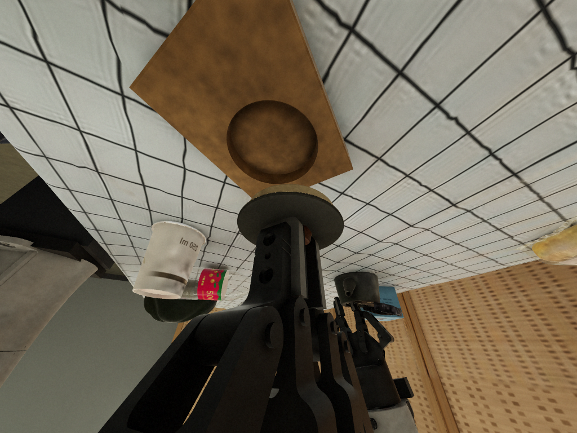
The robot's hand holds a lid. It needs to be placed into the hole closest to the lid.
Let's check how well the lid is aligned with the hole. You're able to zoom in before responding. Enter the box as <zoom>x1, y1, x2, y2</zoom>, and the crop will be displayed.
<zoom>160, 0, 410, 250</zoom>
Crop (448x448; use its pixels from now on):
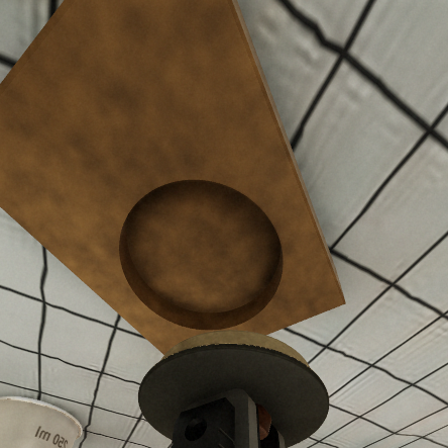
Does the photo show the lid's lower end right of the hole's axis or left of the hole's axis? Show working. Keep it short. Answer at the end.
Leading end at [234, 386], hole at [201, 270]
Gap along the axis ≈ 43.1 mm
Pushed straight in, it lands at [236, 305]
Its miss has a component of 37.3 px right
Scale that way ≈ 2.48 px/mm
Offset = 37.3 / 2.48 = 15.0 mm
So: Right
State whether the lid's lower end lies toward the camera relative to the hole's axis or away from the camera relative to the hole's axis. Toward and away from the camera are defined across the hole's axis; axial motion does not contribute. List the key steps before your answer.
Leading end at [234, 386], hole at [201, 270]
Gap along the axis ≈ 43.1 mm
Pushed straight in, it lands at [236, 305]
Its miss has a component of 31.2 px away from the camera
Scale that way ≈ 2.1 px/mm
Offset = 31.2 / 2.1 = 14.9 mm
So: Away
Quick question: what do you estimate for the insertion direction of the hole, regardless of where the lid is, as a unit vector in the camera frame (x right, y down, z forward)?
[0.03, -0.80, 0.59]
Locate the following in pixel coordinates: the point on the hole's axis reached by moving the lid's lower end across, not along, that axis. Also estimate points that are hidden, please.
[189, 353]
